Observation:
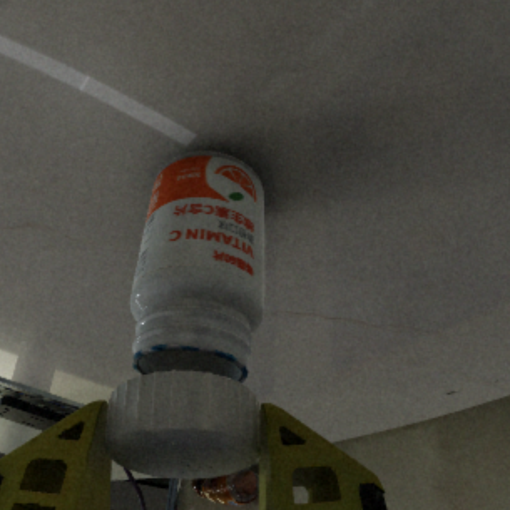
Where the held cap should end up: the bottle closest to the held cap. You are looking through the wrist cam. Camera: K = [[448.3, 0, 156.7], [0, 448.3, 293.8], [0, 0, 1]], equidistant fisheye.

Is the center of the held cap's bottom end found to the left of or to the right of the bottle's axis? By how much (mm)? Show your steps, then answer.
Leading end at (183, 407), bottle at (189, 372)
Gap along the axis ≈ 13.0 mm
Pushed straight on, it lands at (189, 365)
Its miss has a component of 1.3 px to the left
Scale that way ≈ 3.36 px/mm
Offset = 1.3 / 3.36 = 0.4 mm
Final answer: 0.4 mm left

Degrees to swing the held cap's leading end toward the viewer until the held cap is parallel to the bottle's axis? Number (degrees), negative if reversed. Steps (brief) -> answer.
Leading end at (183, 407)
10 mm back along its center line: (182, 440)
If it were straight, that would be at (179, 441)
The difference has a component of 1.2 px toward the viewer
At about 0.78 px/mm, that's 1.2 / 0.78 = 1.5 mm
Its rear end leans asin(1.5 / 10) = 9° that way, so its leading end points away from the viewer
Final answer: +9

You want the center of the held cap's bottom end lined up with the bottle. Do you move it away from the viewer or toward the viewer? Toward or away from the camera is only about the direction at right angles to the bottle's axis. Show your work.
Leading end at (183, 407), bottle at (189, 372)
Gap along the axis ≈ 13.0 mm
Pushed straight on, it lands at (189, 365)
Its miss has a component of 7.3 px toward the viewer
Scale that way ≈ 1.24 px/mm
Offset = 7.3 / 1.24 = 5.9 mm
Final answer: away

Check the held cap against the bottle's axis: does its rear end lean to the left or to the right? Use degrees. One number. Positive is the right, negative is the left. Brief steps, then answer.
Leading end at (183, 407)
10 mm back along its center line: (182, 440)
If it were straight, that would be at (179, 441)
The difference has a component of 2.9 px to the right
At about 3.69 px/mm, that's 2.9 / 3.69 = 0.8 mm
Its rear end leans asin(0.8 / 10) = 5° that way, so its leading end points to the left
Final answer: +5
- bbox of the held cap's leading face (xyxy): [109, 369, 258, 435]
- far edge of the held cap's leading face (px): (181, 435)
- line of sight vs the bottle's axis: 69°
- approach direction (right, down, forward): [0.14, -0.85, 0.51]
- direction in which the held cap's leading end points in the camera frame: [0.06, -0.76, 0.64]
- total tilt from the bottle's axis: 10°
